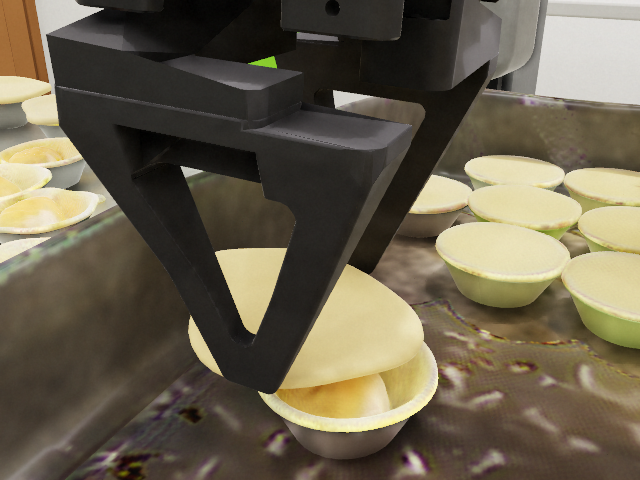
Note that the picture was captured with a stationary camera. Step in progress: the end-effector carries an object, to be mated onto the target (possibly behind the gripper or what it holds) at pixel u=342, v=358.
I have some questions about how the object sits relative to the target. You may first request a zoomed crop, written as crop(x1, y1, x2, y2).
crop(120, 90, 510, 480)
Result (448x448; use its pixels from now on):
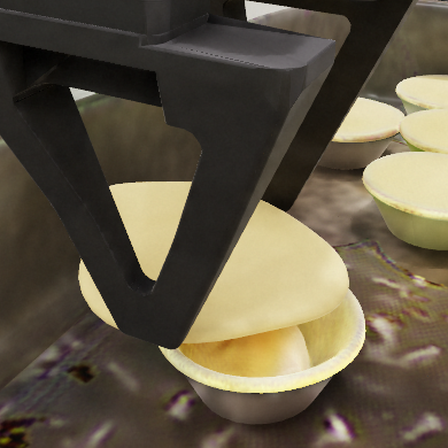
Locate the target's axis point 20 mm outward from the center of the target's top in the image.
(257, 238)
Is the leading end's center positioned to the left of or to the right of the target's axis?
Left
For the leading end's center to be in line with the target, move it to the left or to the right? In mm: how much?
Right, 11 mm
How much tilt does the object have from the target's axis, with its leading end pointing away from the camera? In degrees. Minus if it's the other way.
1
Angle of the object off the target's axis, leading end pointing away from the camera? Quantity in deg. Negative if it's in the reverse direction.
1
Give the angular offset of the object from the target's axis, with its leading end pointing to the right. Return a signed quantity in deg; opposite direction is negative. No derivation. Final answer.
-3
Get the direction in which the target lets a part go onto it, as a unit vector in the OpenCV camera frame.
[0.00, 0.91, 0.42]
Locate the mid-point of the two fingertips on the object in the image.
(217, 262)
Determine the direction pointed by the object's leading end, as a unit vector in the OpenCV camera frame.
[-0.05, 0.90, 0.43]
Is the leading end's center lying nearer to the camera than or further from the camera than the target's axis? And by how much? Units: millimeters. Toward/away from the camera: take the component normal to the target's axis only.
Further, 11 mm
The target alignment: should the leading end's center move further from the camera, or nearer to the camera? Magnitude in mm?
Nearer, 11 mm
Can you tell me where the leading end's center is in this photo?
(211, 267)
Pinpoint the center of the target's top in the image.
(256, 308)
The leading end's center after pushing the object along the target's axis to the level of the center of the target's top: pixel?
(211, 283)
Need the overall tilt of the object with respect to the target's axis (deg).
3°
